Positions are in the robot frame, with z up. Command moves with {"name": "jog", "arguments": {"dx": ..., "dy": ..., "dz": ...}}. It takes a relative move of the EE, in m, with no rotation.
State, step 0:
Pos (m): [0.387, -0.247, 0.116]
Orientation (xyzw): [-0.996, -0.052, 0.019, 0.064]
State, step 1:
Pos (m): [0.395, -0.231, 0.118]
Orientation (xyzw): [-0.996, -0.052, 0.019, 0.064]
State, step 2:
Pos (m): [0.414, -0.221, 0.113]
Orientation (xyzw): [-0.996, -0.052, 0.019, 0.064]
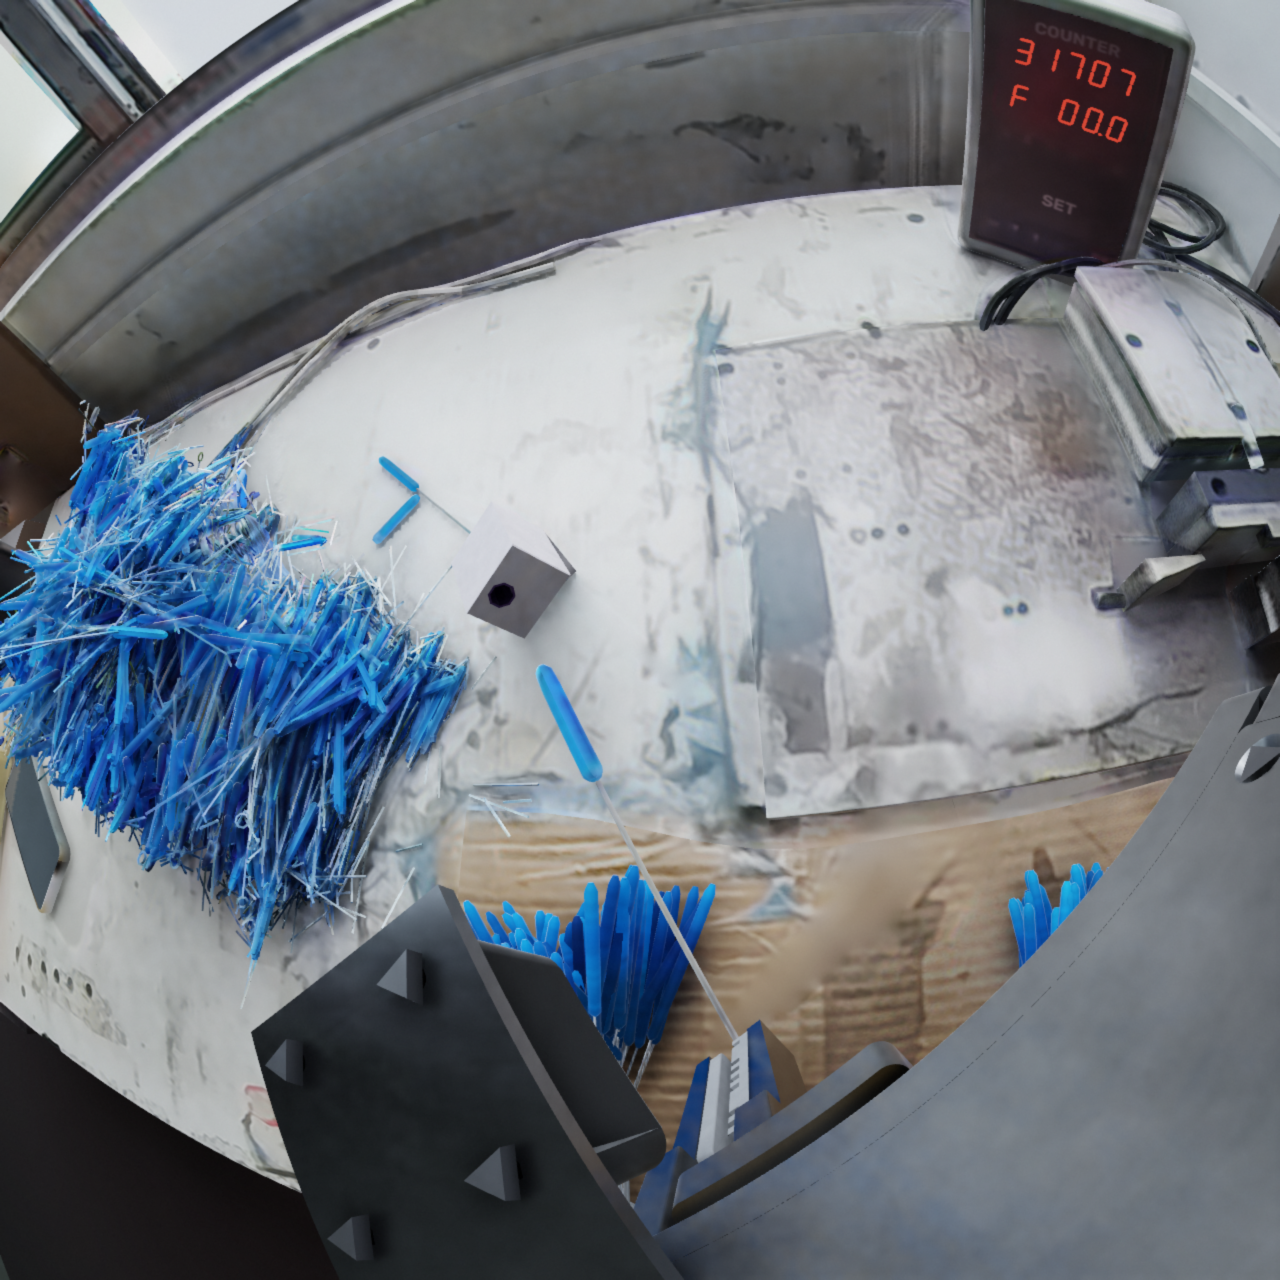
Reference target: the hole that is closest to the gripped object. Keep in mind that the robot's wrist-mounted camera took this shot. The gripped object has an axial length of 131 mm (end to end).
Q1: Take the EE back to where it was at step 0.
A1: {"name": "jog", "arguments": {"dx": -0.027, "dy": -0.026, "dz": 0.003}}
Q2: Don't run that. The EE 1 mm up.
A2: {"name": "jog", "arguments": {"dx": 0.000, "dy": 0.000, "dz": 0.001}}
